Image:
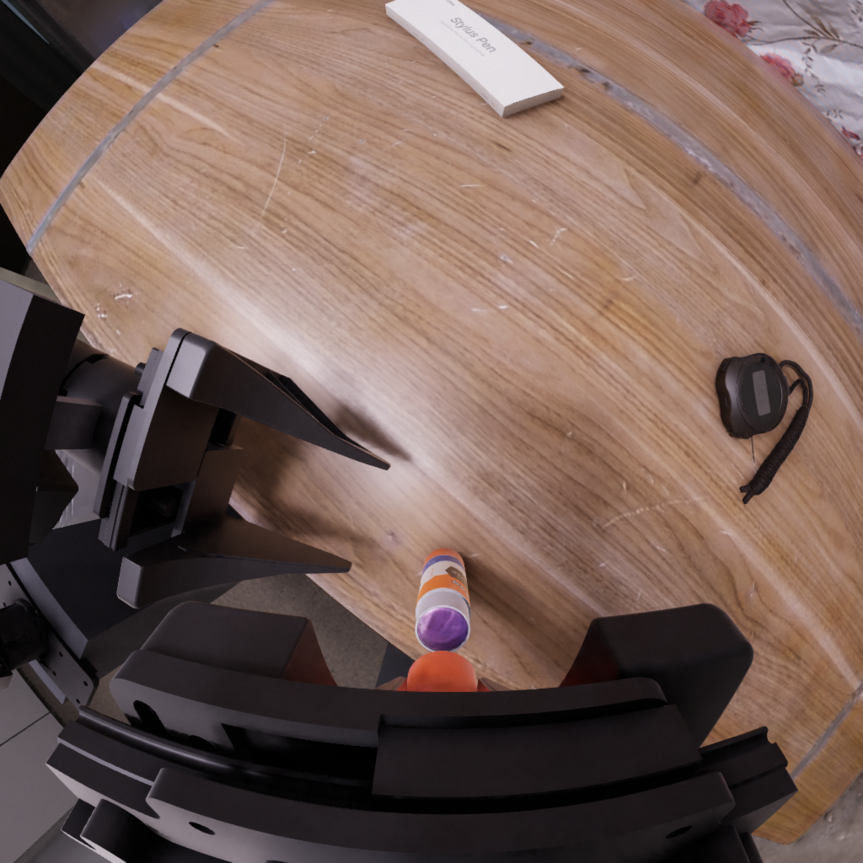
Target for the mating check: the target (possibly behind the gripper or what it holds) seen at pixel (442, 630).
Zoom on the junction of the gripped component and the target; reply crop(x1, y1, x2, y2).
crop(360, 560, 520, 720)
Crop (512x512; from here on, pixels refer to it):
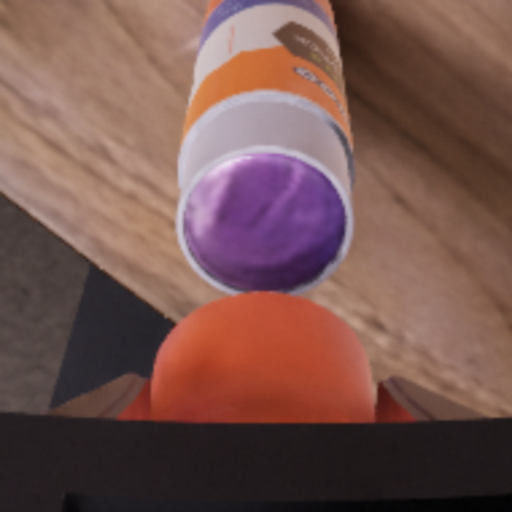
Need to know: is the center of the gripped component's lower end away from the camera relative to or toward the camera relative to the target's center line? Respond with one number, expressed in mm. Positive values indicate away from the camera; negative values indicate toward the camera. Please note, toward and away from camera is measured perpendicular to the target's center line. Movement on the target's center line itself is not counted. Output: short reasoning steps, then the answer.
Leading end at (261, 383), target at (265, 226)
Gap along the axis ≈ 24.3 mm
Pushed straight on, it lands at (263, 294)
Its miss has a component of 68.0 px away from the camera
Scale that way ≈ 6.16 px/mm
Offset = 68.0 / 6.16 = 11.0 mm
=> 11.0
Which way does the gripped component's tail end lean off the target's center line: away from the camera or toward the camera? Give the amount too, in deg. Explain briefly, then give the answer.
If it were straight, the gripped component would be seen about 32° from end-on
It's seen about 31° from end-on
Its tail end leans 32 - 31 = 1° toward the camera, so its leading end points away from the camera
=> Toward, 1 deg
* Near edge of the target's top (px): (266, 145)
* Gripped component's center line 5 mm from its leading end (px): (261, 403)
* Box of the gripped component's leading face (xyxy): [152, 291, 370, 468]
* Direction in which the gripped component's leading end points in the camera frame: [0.02, 0.03, 1.00]
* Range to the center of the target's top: 19.6 cm
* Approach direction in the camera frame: [0.03, 0.01, 1.00]
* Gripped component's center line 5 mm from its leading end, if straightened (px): (261, 403)
